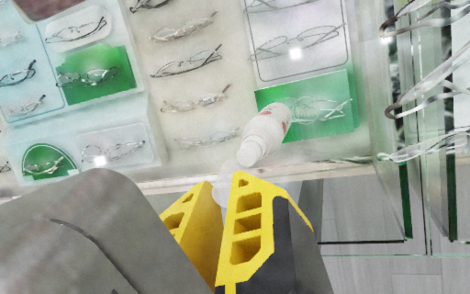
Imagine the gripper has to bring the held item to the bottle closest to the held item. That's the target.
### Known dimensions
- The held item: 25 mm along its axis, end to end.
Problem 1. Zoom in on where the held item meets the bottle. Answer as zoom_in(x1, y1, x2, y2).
zoom_in(190, 110, 290, 210)
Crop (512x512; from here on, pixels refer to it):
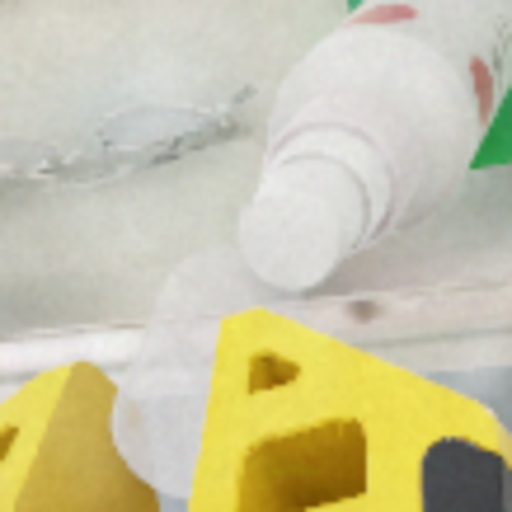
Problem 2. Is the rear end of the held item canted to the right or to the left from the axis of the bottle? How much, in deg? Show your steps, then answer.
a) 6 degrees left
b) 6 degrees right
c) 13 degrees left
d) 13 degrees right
Leading end at (233, 311)
20 mm back along its center line: (197, 411)
If it were straight, that would be at (175, 386)
The difference has a component of 21.1 px to the right
At about 9.66 px/mm, that's 21.1 / 9.66 = 2.2 mm
Its rear end leans asin(2.2 / 20) = 6° that way, so its leading end points to the left
Final answer: b
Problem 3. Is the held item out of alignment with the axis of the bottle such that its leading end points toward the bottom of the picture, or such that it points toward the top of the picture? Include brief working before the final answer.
Leading end at (233, 311)
20 mm back along its center line: (197, 411)
If it were straight, that would be at (175, 386)
The difference has a component of 23.2 px toward the bottom of the picture
At about 9.15 px/mm, that's 23.2 / 9.15 = 2.5 mm
Its rear end leans asin(2.5 / 20) = 7° that way, so its leading end points toward the top of the picture
Final answer: up
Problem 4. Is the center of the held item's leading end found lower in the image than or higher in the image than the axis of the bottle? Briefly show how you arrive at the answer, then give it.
Leading end at (233, 311), bottle at (288, 241)
Gap along the axis ≈ 8.0 mm
Pushed straight on, it lands at (253, 285)
Its miss has a component of 47.8 px toward the bottom of the picture
Scale that way ≈ 8.14 px/mm
Offset = 47.8 / 8.14 = 5.9 mm
Final answer: lower
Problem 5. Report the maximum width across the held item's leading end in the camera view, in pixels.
147 px
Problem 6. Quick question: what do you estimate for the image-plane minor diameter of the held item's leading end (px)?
125 px
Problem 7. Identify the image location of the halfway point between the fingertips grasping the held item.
(174, 363)
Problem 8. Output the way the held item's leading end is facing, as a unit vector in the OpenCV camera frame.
[0.18, -0.42, 0.89]
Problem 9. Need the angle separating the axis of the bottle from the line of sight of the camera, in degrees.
25 degrees
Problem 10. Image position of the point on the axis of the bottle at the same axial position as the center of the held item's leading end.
(269, 266)
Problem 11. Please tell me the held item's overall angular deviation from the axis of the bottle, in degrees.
10 degrees
